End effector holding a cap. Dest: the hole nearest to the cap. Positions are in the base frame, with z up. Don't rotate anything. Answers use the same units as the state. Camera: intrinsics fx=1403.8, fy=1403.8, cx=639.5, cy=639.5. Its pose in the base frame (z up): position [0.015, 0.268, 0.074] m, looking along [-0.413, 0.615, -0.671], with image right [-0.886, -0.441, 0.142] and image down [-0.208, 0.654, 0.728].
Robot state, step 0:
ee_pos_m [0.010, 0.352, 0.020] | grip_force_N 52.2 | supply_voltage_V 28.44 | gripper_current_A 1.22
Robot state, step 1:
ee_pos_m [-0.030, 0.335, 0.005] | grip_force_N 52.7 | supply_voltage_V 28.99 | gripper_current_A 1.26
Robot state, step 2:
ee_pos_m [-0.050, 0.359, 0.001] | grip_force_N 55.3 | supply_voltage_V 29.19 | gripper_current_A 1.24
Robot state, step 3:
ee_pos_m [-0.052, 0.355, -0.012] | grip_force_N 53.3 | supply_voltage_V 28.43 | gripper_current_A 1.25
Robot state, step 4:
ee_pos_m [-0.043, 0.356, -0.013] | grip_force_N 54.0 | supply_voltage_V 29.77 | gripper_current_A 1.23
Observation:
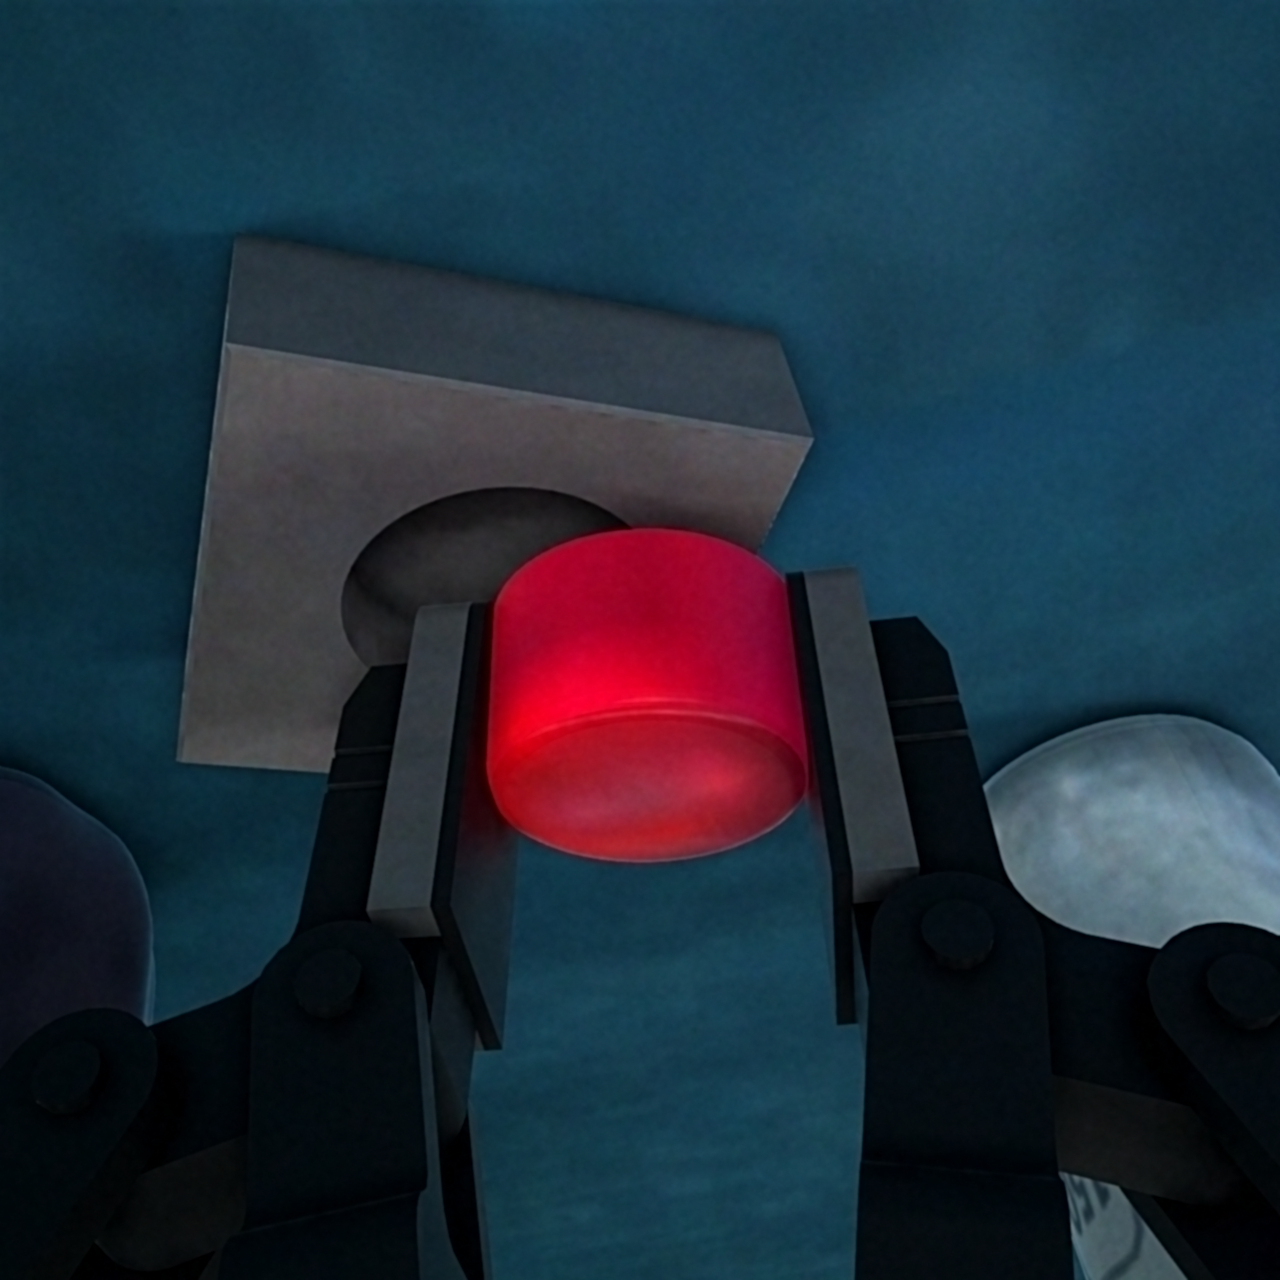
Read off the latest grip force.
54.0 N

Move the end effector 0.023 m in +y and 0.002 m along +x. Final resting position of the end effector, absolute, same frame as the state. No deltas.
[-0.041, 0.379, -0.013]

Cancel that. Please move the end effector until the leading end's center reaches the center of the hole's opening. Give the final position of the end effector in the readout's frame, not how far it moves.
[-0.031, 0.362, -0.018]

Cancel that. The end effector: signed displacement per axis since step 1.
[-0.013, 0.021, -0.018]
